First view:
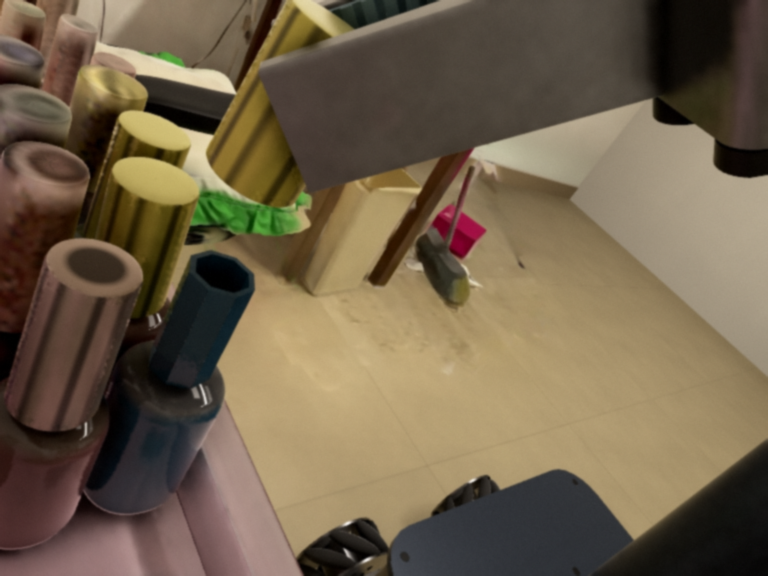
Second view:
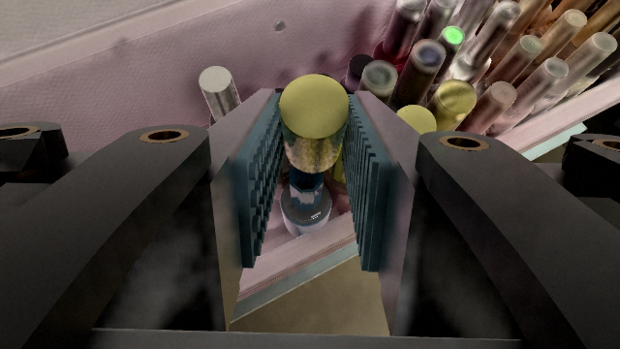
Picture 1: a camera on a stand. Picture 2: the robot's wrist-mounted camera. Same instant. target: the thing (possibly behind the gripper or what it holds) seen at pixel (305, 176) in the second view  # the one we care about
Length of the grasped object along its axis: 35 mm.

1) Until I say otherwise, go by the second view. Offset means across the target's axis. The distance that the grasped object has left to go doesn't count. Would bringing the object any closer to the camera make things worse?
No

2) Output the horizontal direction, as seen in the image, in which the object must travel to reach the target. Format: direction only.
left

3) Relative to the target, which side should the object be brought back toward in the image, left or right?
Left

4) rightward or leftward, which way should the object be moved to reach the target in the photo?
leftward

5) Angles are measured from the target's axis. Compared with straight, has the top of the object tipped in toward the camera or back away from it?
It has tipped 5.5 degrees in toward the camera.

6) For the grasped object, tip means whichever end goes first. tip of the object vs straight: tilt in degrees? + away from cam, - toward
+5.5°
